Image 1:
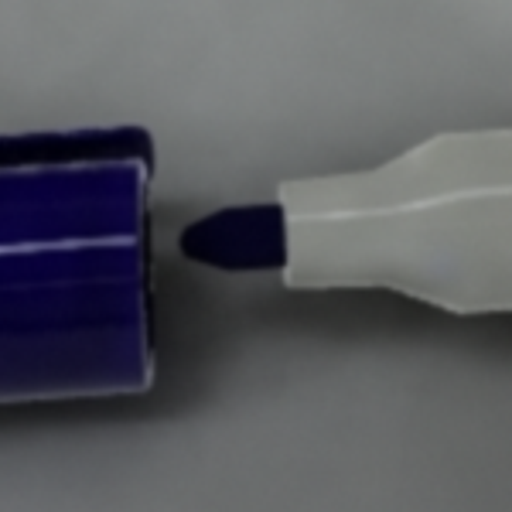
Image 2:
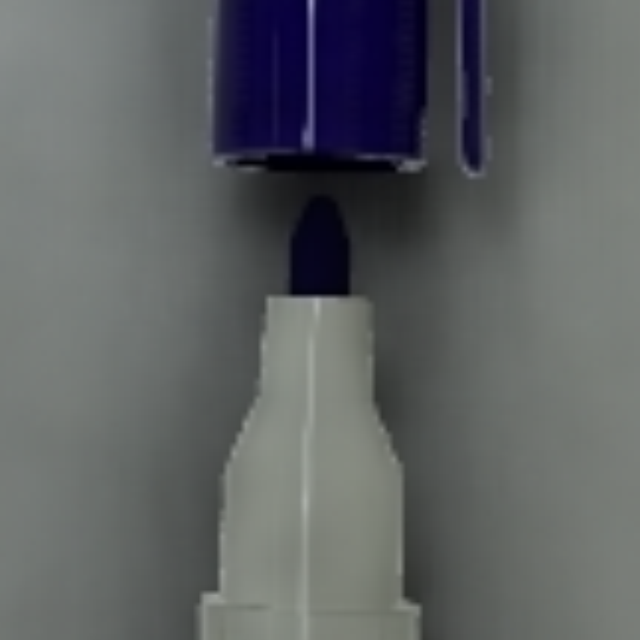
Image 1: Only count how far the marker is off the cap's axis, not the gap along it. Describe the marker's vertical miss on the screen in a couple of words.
Too far up

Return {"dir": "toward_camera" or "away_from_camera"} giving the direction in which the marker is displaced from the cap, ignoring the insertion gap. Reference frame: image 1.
{"dir": "toward_camera"}

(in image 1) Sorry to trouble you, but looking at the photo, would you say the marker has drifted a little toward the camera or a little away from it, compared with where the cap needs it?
toward

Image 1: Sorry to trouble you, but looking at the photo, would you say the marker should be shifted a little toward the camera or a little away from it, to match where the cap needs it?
away
